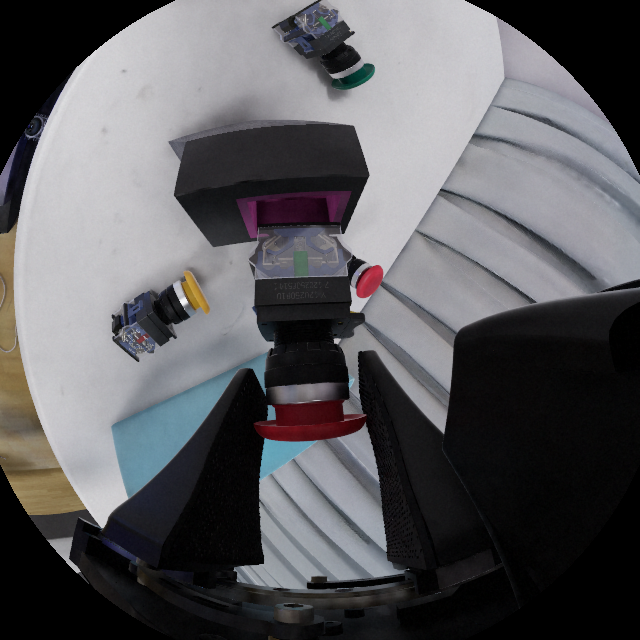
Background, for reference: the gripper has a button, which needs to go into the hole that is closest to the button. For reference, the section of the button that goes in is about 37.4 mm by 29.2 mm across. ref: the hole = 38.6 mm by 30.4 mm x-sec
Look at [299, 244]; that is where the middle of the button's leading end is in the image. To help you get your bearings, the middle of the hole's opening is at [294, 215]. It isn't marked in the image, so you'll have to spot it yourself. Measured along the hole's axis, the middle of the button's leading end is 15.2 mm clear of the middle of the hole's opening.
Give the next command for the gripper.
Swing the button's rear end 3° to the right and 13° away from the viewer, pivoting on its leading end. Shift the button 0.001 m to the left and 0.001 m away from the viewer. Then push it straight in.
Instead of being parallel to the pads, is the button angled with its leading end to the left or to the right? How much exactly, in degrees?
3° right
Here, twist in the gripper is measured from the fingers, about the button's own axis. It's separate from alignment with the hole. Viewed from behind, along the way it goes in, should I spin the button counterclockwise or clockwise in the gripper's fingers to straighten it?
counterclockwise
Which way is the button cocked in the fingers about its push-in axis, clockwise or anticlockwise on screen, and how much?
clockwise, 11°
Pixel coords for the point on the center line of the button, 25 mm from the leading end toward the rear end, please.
[301, 296]
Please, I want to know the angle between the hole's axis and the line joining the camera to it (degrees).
59
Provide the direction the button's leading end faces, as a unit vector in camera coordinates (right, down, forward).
[-0.07, -0.94, 0.32]
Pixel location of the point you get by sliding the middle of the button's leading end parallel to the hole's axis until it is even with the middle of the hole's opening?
[296, 214]
